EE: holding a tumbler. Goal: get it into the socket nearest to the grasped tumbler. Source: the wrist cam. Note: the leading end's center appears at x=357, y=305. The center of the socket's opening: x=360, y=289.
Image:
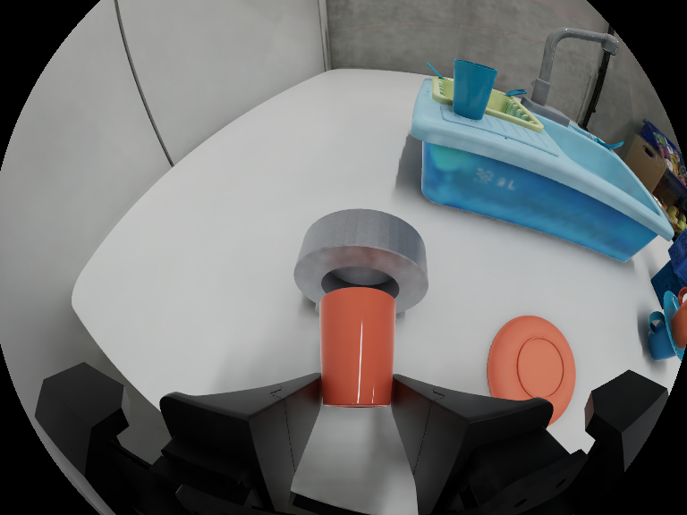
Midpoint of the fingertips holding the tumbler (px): x=358, y=380
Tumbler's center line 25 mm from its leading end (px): x=357, y=350
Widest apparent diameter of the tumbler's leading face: 76 px
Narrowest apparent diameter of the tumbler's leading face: 34 px
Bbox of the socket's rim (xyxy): [321, 266, 399, 306]
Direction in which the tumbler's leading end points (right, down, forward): [0.03, -0.79, 0.61]
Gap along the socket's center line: 12.6 mm
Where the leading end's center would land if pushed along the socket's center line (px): x=359, y=286
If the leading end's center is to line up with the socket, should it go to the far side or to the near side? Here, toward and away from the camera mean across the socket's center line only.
Far side
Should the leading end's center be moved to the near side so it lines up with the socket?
No
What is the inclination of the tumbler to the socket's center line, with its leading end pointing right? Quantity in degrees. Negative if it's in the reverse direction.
-6
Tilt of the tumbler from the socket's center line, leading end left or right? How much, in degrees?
6 deg left
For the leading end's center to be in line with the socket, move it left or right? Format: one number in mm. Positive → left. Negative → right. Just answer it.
-0.2
